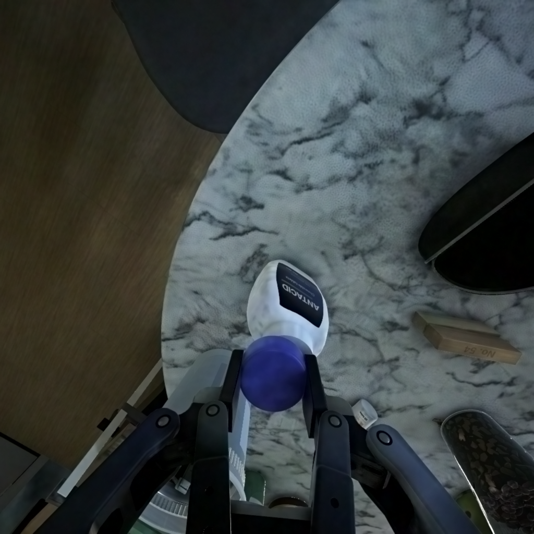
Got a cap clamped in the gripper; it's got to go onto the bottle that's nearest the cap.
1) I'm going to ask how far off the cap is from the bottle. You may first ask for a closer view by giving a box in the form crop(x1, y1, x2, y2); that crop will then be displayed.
crop(190, 280, 310, 400)
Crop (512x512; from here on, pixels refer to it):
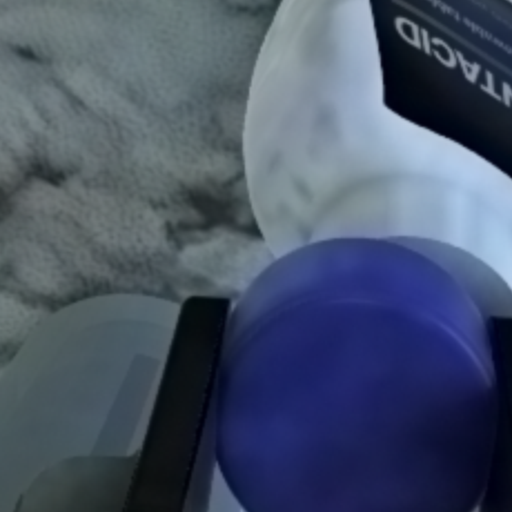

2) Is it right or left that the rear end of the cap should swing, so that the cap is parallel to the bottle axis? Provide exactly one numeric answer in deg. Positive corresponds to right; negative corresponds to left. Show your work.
Leading end at [357, 366]
10 mm back along its center line: [356, 408]
If it were straight, that would be at [351, 419]
The difference has a component of 4.1 px right
At about 7.43 px/mm, that's 4.1 / 7.43 = 0.6 mm
Its rear end leans asin(0.6 / 10) = 3° that way, so its leading end points left
Answer: -3

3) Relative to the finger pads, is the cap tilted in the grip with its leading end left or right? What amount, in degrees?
0 degrees

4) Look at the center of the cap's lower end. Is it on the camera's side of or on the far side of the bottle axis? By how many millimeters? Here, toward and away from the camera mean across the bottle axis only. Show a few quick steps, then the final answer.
Leading end at [357, 366], bottle at [408, 340]
Gap along the axis ≈ 4.5 mm
Pushed straight on, it lands at [359, 345]
Its miss has a component of 9.7 px away from the camera
Scale that way ≈ 5.54 px/mm
Offset = 9.7 / 5.54 = 1.8 mm
Answer: Far side, 1.8 mm

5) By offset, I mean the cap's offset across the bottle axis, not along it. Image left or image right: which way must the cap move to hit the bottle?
Image right

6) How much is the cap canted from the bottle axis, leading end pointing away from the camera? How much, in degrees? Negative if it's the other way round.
10

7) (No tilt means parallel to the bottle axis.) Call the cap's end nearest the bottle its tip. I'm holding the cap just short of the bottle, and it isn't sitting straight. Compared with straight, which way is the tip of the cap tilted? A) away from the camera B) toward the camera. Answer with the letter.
A

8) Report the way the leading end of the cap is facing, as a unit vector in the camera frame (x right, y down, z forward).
[0.04, -0.14, 0.99]

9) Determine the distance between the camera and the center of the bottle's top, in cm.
15.8 cm
